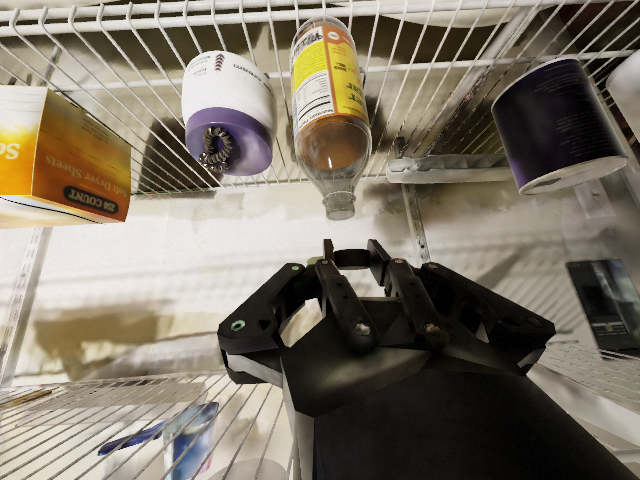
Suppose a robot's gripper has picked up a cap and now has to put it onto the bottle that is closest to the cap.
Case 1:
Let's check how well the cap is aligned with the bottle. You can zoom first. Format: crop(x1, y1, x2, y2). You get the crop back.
crop(290, 180, 390, 280)
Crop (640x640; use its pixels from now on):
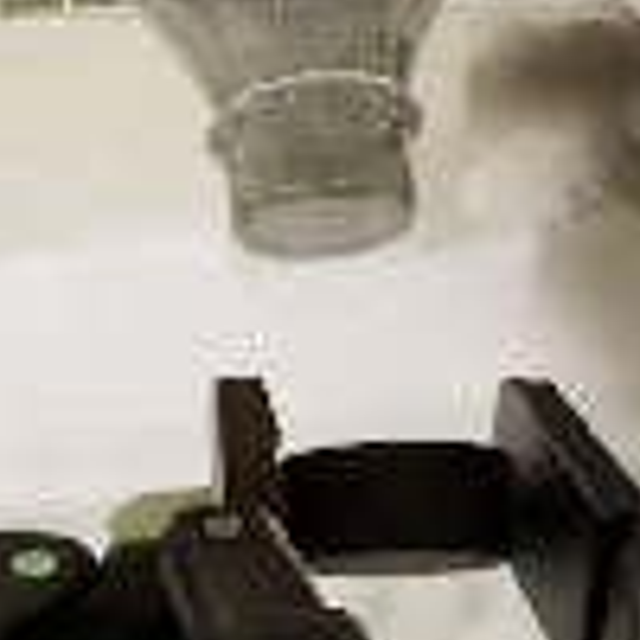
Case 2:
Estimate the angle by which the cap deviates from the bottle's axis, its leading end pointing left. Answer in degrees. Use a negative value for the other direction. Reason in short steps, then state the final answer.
Leading end at [391, 463]
10 mm back along its center line: [395, 543]
If it were straight, that would be at [400, 543]
The difference has a component of 4.8 px left
At about 8.19 px/mm, that's 4.8 / 8.19 = 0.6 mm
Its back end leans asin(0.6 / 10) = 3° that way, so its leading end points right
Answer: -3
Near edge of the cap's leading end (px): [391, 439]
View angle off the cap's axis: 79°
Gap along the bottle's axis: 31.2 mm
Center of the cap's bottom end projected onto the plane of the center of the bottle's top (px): [366, 230]
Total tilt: 3°
